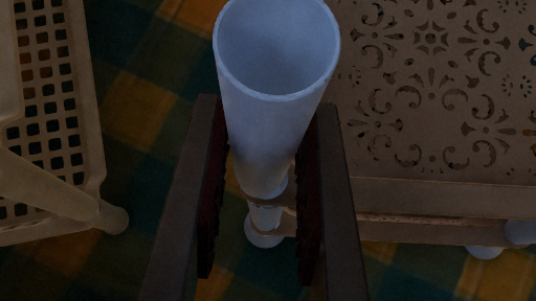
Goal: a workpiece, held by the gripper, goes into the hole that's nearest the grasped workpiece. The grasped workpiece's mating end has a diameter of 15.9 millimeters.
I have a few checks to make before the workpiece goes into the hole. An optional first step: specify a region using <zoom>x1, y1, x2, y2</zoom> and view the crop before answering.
<zoom>220, 120, 330, 230</zoom>
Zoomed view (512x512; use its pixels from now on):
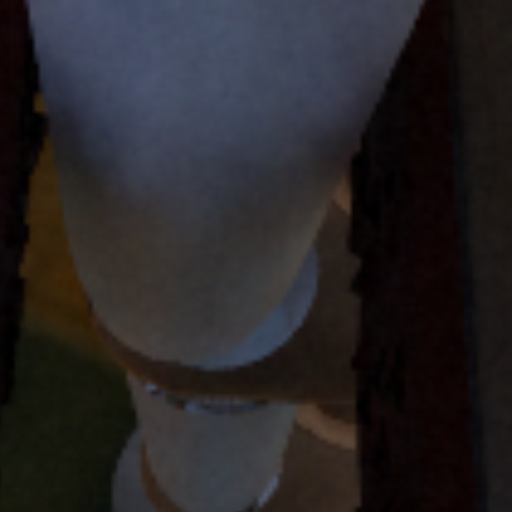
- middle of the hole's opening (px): (214, 265)
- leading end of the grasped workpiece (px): (182, 266)
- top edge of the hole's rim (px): (214, 162)
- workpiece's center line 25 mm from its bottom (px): (190, 207)
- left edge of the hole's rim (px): (109, 264)
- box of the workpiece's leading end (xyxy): [84, 170, 279, 363]
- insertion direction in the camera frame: [-0.02, 0.23, 0.97]
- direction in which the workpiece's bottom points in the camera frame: [-0.04, 0.21, 0.98]

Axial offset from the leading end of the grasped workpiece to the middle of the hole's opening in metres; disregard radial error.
Can't tell exactly from nearly end-on: about 0.0000 to 0.0140 m. A side view would settle it.
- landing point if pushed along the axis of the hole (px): (182, 271)

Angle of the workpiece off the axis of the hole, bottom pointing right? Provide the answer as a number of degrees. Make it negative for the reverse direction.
-1.0

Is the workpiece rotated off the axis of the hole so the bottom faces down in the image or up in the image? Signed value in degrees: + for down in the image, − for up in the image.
-1.4

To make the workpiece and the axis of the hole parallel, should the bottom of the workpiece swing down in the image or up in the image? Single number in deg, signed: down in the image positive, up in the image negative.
1.4

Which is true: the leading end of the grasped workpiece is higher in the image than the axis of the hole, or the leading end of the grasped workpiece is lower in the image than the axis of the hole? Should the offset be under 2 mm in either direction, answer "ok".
ok
